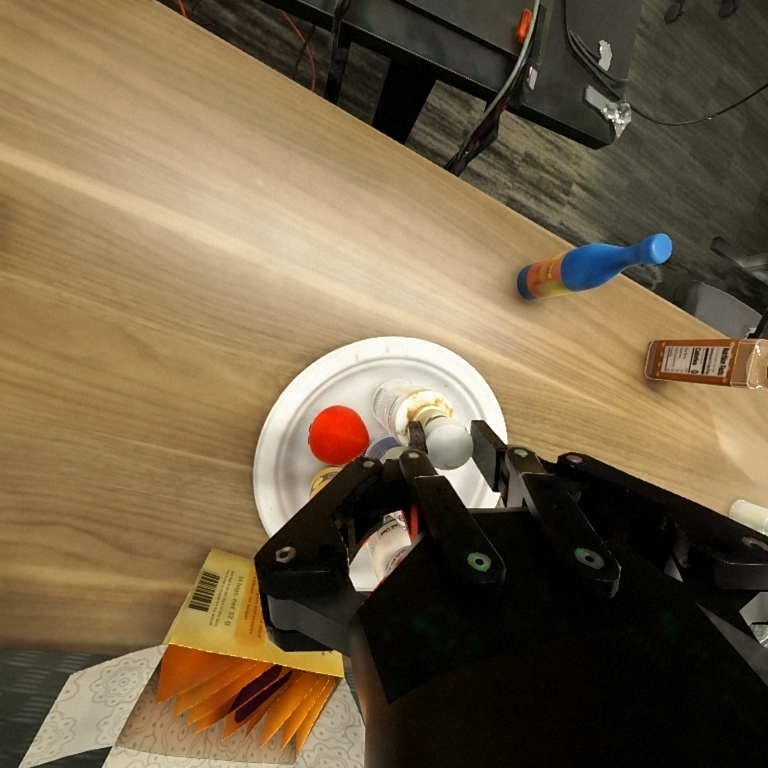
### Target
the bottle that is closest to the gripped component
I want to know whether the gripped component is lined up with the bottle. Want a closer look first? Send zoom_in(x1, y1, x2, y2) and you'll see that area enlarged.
zoom_in(390, 400, 490, 500)
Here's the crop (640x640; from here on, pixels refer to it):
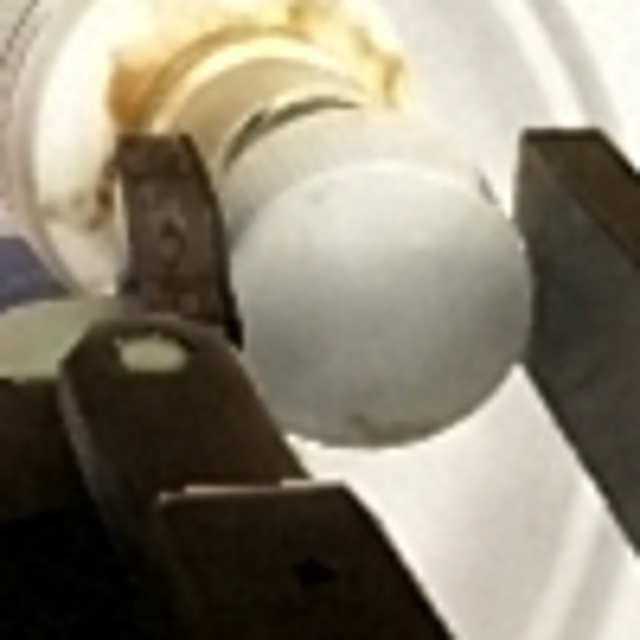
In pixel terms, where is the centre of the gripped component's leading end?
(348, 250)
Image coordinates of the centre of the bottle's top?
(316, 201)
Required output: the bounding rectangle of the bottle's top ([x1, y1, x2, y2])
[204, 86, 424, 316]
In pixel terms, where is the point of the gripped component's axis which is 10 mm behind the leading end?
(374, 304)
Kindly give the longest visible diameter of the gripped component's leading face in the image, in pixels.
311 px
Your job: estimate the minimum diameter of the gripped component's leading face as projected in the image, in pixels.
279 px
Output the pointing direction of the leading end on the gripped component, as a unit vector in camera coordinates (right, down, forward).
[-0.02, -0.27, 0.96]
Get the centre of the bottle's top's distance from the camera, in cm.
17.9 cm
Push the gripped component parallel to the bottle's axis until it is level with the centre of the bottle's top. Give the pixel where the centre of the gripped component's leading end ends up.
(322, 232)
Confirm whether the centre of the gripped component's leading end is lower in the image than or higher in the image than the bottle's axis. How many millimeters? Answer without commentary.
Lower, 2.9 mm
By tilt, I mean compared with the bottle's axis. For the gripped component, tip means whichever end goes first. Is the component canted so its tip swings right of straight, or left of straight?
Right
